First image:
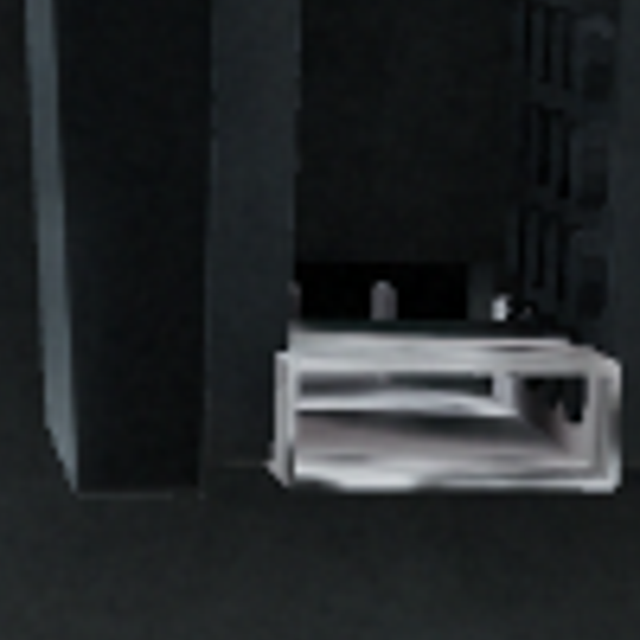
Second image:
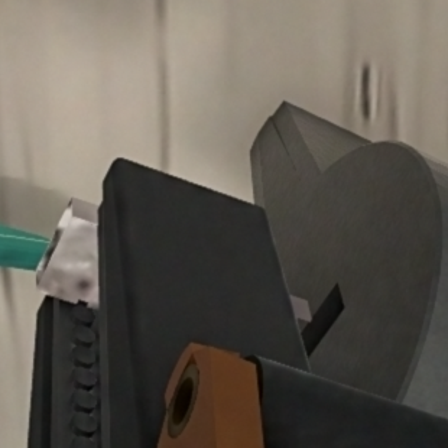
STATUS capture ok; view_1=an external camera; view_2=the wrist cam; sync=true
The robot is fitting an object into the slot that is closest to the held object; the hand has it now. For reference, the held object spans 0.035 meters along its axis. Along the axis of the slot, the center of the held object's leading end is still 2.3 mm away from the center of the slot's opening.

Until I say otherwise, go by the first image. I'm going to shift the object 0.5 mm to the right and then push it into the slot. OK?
No. Swing the object's back end 6 degrees to the left, pivoting on its leading end. Then make that move, and push it straight in.
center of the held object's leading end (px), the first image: (332, 331)
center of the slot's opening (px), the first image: (343, 326)
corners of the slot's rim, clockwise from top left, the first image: (193, 258), (495, 264), (491, 393), (190, 388)
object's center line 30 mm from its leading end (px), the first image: (433, 412)
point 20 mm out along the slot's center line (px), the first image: (354, 369)
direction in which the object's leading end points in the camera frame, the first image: [-0.20, -0.03, 0.98]
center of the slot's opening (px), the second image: (314, 331)
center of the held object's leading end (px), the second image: (302, 322)
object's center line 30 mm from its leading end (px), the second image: (91, 254)
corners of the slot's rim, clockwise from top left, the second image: (337, 281), (345, 307), (291, 381), (285, 353)
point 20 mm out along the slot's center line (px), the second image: (184, 276)
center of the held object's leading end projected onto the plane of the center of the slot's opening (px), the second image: (316, 328)
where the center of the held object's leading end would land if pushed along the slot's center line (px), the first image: (331, 326)

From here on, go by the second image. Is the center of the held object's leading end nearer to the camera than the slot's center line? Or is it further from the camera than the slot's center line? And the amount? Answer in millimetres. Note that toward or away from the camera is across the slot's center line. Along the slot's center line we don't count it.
nearer, 0.2 mm

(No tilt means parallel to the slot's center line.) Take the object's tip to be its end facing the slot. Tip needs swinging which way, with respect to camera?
Away from the camera.

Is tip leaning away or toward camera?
toward
